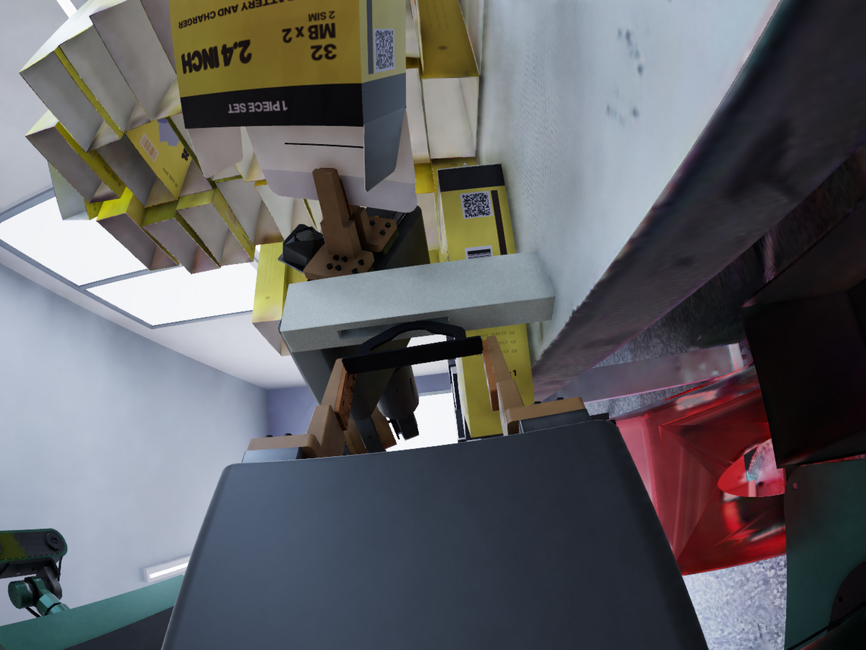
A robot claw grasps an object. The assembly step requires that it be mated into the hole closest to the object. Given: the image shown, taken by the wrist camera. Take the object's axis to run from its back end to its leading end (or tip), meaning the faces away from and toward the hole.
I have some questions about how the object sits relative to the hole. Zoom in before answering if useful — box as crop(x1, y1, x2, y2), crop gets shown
crop(290, 200, 560, 470)
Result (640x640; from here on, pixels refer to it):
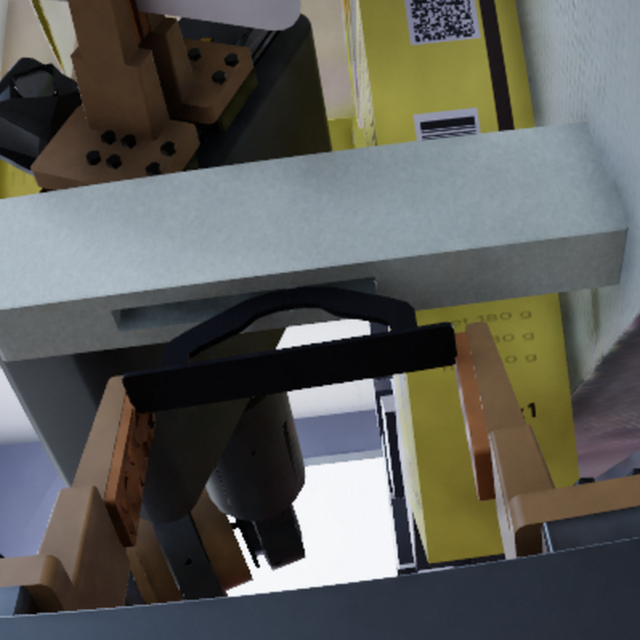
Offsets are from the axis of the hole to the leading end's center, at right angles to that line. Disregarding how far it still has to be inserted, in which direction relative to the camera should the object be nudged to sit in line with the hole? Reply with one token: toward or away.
away
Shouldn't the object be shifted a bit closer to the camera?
No
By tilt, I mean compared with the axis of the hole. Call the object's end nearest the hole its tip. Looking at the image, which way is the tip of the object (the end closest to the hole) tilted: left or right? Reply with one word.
right
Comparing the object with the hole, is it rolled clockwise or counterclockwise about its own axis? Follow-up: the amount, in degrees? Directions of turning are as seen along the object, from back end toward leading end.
3.4° counterclockwise
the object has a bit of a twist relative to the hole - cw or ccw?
ccw
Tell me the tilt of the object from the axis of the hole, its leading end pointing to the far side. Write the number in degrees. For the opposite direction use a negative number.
11.8
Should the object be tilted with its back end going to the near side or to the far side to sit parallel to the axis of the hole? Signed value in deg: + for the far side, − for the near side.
11.8
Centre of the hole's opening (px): [243, 304]
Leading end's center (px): [287, 291]
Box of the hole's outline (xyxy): [110, 276, 377, 331]
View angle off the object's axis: 37.1°
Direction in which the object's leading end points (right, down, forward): [-0.04, -0.61, 0.79]
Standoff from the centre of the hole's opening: 1.2 mm
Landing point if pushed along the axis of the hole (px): [287, 287]
